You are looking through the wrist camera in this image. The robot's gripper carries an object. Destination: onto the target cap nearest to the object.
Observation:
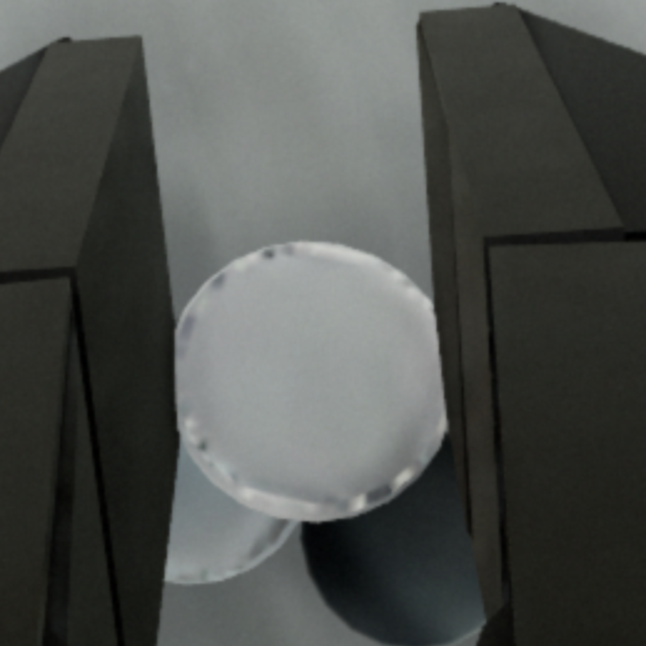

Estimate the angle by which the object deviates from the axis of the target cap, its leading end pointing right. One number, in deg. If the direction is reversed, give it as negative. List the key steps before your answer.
Leading end at (310, 381)
10 mm back along its center line: (309, 322)
If it were straight, that would be at (299, 387)
The difference has a component of 9.4 px right
At about 16.03 px/mm, that's 9.4 / 16.03 = 0.6 mm
Its rear end leans asin(0.6 / 10) = 3° that way, so its leading end points left
=> -3
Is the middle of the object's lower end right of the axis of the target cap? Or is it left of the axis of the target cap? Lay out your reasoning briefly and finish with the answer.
Leading end at (310, 381), target cap at (185, 450)
Gap along the axis ≈ 9.5 mm
Pushed straight on, it lands at (318, 377)
Its miss has a component of 133.9 px right
Scale that way ≈ 13.56 px/mm
Offset = 133.9 / 13.56 = 9.9 mm
=> Right
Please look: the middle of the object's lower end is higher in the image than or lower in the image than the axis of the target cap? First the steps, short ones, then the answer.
Leading end at (310, 381), target cap at (185, 450)
Gap along the axis ≈ 9.5 mm
Pushed straight on, it lands at (318, 377)
Its miss has a component of 73.8 px up in the image
Scale that way ≈ 13.9 px/mm
Offset = 73.8 / 13.9 = 5.3 mm
=> Higher
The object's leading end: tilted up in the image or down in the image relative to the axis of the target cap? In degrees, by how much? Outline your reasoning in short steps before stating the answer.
Leading end at (310, 381)
10 mm back along its center line: (309, 322)
If it were straight, that would be at (299, 387)
The difference has a component of 64.6 px up in the image
At about 16.27 px/mm, that's 64.6 / 16.27 = 4.0 mm
Its rear end leans asin(4.0 / 10) = 24° that way, so its leading end points down in the image
=> Down, 24°
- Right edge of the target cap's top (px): (317, 451)
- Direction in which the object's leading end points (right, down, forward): [0.08, 0.54, 0.84]
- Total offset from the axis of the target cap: 11.2 mm
